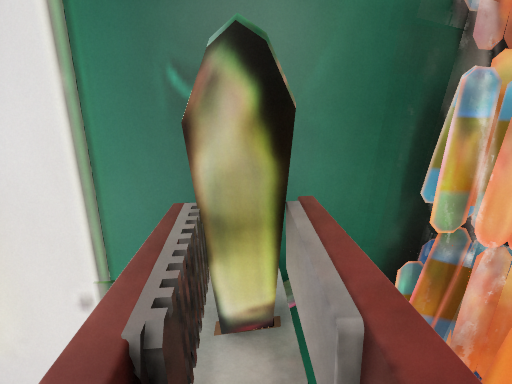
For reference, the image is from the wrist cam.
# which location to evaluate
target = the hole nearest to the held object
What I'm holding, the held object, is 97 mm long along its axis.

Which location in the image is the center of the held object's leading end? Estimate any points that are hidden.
(247, 325)

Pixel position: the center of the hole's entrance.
(248, 325)

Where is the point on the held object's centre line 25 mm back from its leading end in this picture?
(245, 286)

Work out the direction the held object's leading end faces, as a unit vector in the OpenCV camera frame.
[0.01, 0.74, 0.67]

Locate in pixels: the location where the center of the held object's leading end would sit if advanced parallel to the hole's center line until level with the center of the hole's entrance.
(248, 333)

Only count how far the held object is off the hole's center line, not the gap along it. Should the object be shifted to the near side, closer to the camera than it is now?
No

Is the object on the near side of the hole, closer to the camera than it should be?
Yes

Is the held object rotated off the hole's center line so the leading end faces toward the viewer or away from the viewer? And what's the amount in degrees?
21° away

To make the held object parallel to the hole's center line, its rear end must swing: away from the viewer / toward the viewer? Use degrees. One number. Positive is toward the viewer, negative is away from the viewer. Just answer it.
-21

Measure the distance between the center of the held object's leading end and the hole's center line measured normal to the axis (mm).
4
